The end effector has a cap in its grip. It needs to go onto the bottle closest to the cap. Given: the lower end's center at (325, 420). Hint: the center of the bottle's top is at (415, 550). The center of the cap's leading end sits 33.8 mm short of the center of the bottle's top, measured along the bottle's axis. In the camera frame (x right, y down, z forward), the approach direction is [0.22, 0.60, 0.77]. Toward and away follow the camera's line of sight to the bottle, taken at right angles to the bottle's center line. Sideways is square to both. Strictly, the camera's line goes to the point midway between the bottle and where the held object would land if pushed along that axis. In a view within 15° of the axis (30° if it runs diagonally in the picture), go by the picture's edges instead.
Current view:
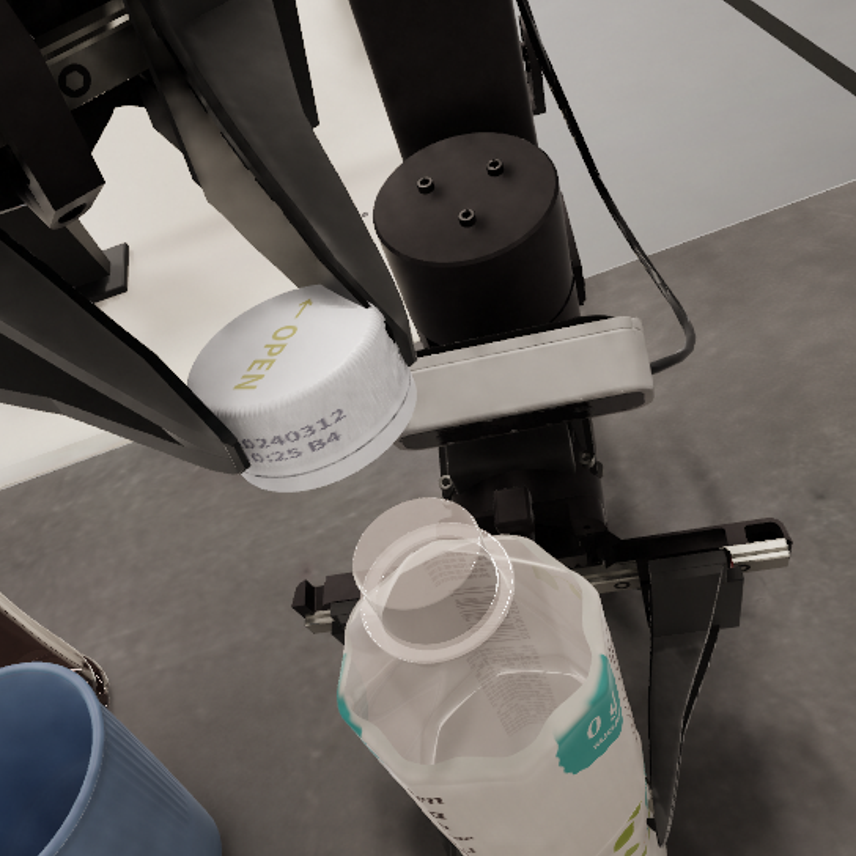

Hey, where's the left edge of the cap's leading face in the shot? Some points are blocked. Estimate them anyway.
(237, 467)

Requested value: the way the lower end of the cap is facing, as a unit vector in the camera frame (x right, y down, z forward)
[0.28, 0.66, 0.69]

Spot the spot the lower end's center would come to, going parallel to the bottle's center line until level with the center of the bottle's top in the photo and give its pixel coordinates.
(394, 544)

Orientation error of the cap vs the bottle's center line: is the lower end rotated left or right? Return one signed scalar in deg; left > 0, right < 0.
-1

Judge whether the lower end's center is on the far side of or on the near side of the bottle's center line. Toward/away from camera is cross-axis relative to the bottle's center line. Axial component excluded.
far side

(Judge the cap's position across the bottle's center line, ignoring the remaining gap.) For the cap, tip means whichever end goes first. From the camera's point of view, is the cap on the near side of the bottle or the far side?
The far side.

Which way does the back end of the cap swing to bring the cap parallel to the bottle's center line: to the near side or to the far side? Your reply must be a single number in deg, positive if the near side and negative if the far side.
6

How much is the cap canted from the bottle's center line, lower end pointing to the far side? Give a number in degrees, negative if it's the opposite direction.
-6
